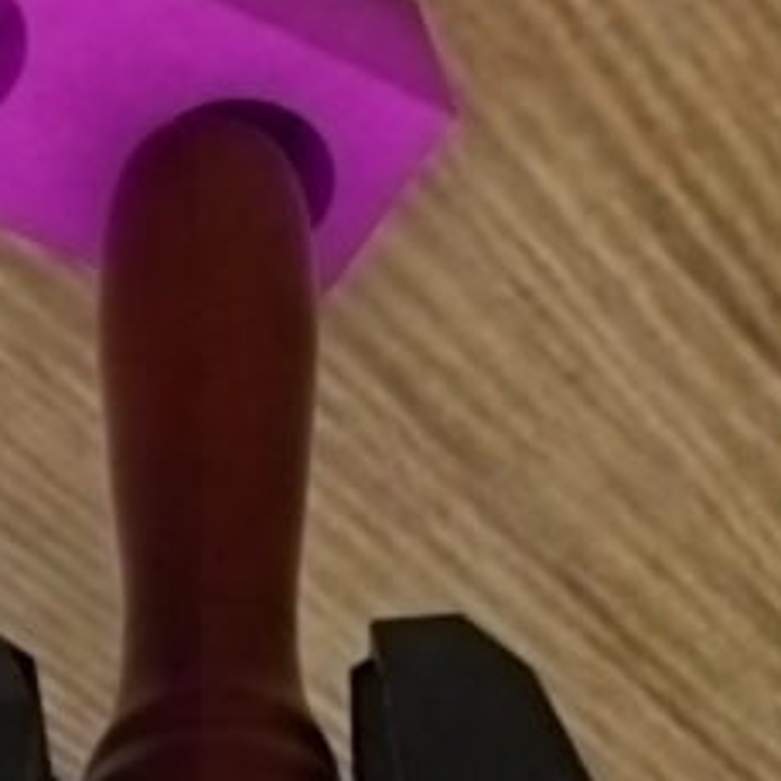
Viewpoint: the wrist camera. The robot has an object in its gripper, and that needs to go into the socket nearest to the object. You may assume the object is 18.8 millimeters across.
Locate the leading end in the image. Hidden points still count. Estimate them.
(206, 186)
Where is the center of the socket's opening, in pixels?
(233, 185)
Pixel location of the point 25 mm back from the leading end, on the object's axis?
(208, 386)
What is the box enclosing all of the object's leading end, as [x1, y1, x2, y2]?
[116, 110, 296, 258]
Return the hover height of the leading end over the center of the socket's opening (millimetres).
2.6
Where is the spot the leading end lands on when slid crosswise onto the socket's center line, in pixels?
(236, 202)
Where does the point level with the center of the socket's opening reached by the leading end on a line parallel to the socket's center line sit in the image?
(204, 168)
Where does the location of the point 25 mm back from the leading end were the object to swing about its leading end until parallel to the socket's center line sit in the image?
(225, 383)
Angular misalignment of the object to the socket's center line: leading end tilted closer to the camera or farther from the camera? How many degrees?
0 degrees
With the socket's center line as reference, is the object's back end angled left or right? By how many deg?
3 degrees left
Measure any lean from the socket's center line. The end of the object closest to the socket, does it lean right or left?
It leans right.
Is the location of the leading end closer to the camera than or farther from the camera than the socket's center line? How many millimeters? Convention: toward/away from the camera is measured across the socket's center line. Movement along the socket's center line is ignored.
2.3 mm closer
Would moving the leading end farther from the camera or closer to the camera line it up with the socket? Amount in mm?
2.3 mm farther
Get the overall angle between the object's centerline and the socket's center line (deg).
3
